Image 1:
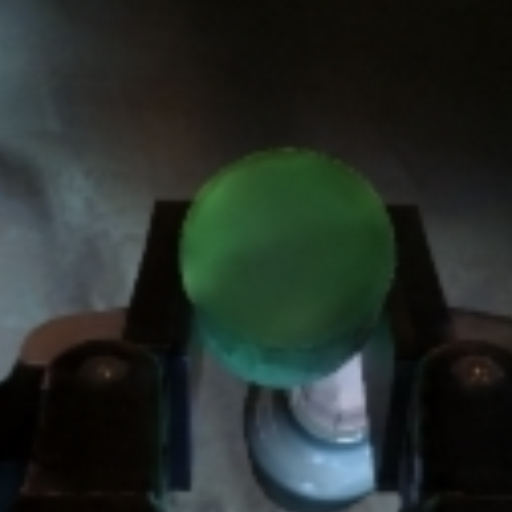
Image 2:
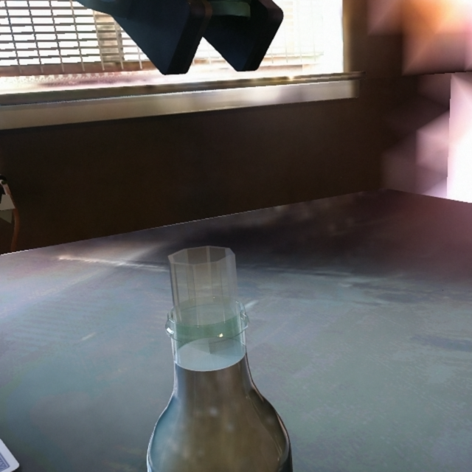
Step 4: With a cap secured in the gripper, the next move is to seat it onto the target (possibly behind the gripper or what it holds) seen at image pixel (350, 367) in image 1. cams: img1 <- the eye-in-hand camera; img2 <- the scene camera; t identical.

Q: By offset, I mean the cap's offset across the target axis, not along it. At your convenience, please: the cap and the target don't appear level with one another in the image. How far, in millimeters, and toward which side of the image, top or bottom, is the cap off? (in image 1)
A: Toward the bottom, 3.1 mm
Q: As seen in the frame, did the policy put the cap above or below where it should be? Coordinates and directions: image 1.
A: Below
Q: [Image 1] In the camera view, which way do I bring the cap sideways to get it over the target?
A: To the right
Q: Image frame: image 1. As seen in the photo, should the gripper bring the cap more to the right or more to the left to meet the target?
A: It should bring it more to the right.
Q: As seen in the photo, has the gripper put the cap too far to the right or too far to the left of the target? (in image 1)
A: It has put it too far to the left.
